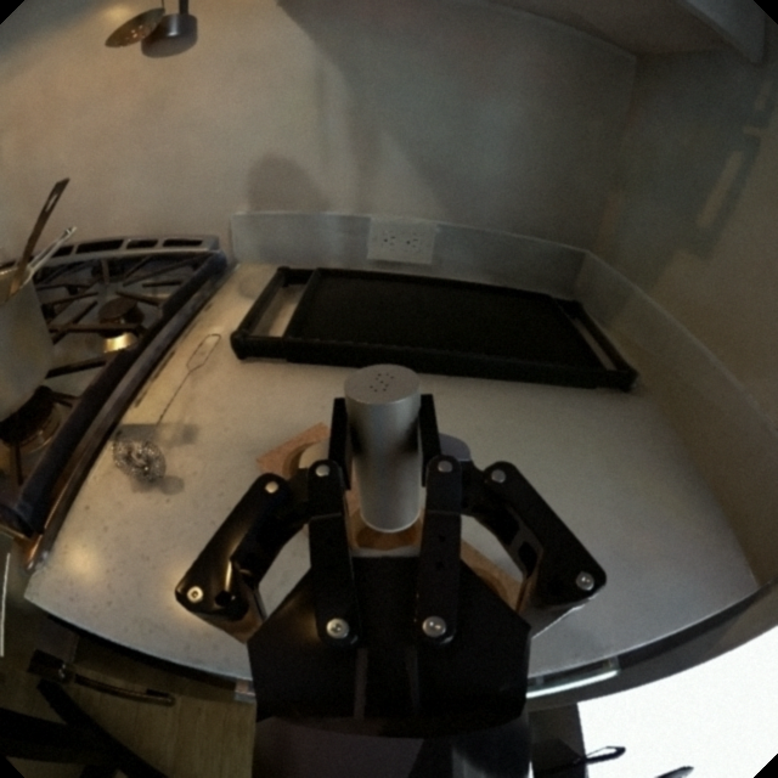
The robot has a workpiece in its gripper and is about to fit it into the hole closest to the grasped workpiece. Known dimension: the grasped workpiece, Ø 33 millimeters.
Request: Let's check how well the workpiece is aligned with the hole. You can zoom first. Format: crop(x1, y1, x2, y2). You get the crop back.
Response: crop(230, 340, 560, 670)
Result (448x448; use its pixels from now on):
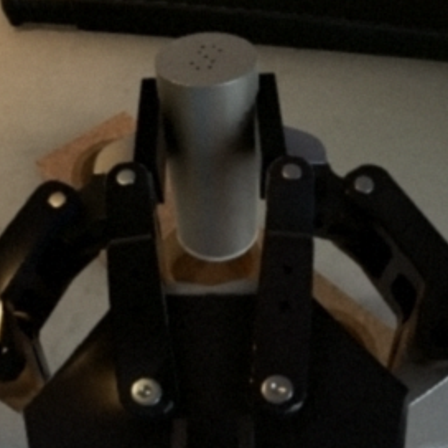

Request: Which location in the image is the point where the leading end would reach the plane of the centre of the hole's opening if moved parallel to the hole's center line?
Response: (210, 265)

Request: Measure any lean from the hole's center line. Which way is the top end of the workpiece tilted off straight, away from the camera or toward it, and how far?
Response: Away from the camera, 7 degrees

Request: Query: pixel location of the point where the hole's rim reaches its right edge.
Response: (252, 268)

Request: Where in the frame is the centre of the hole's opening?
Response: (211, 261)

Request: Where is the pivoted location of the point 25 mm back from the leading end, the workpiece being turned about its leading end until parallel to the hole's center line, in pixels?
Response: (224, 193)

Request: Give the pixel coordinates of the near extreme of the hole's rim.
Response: (203, 298)

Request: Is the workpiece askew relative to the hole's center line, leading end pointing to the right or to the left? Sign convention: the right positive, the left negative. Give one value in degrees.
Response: 9

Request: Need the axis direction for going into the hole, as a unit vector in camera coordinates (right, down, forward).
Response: [-0.10, 0.77, 0.63]

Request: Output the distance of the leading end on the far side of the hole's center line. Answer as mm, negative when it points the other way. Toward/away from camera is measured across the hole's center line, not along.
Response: -2
